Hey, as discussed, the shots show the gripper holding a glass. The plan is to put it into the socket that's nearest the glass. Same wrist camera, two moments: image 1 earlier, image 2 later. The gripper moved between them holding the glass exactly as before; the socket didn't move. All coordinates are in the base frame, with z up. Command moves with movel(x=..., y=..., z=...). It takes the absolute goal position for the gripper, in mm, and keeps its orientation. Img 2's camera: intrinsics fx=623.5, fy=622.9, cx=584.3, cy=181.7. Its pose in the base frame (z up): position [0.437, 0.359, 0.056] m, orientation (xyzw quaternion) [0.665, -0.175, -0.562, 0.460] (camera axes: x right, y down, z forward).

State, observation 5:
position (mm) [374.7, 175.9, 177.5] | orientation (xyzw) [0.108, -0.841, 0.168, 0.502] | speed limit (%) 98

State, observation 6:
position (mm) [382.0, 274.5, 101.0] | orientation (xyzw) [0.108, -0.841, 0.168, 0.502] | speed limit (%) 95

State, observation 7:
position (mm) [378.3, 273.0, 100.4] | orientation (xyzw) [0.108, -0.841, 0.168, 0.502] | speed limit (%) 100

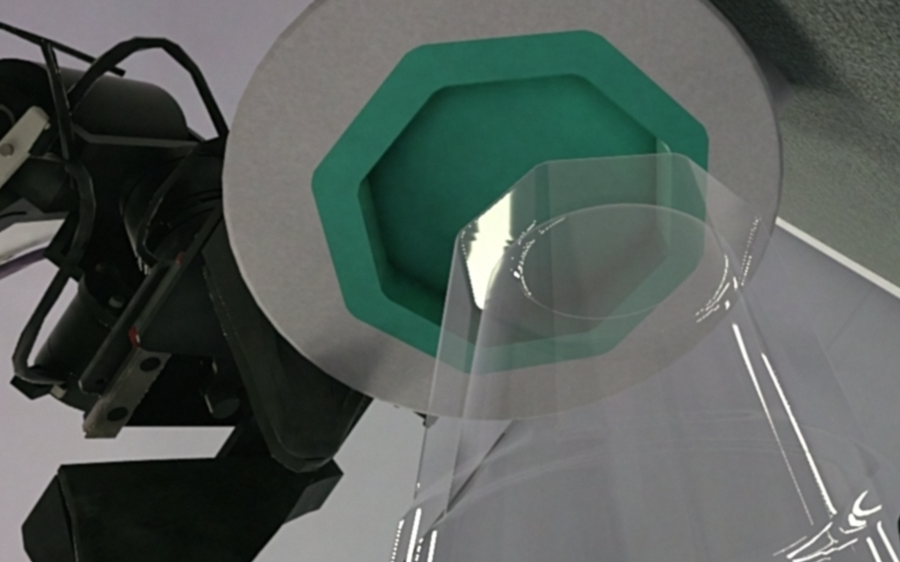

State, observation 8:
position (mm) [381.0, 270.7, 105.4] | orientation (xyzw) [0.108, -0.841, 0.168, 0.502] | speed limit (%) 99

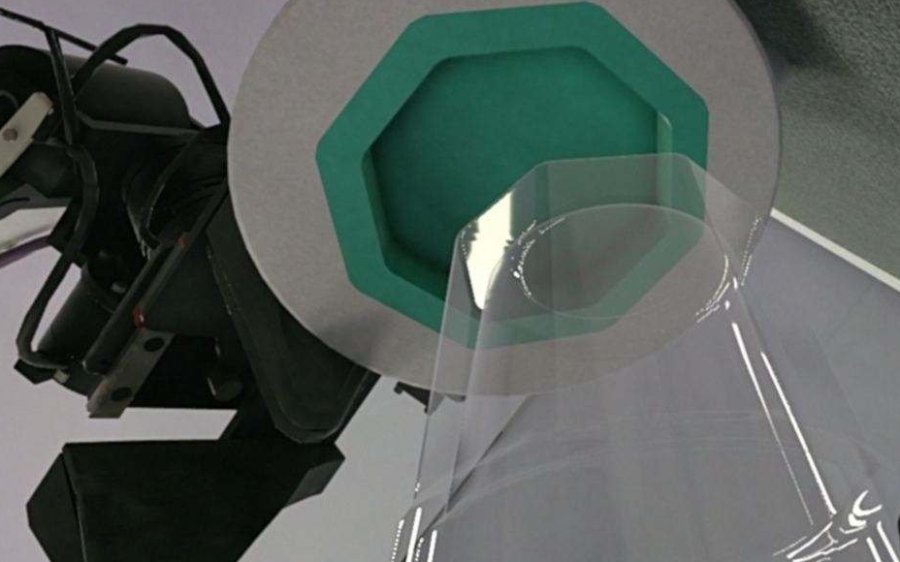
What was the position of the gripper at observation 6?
[382.0, 274.5, 101.0]
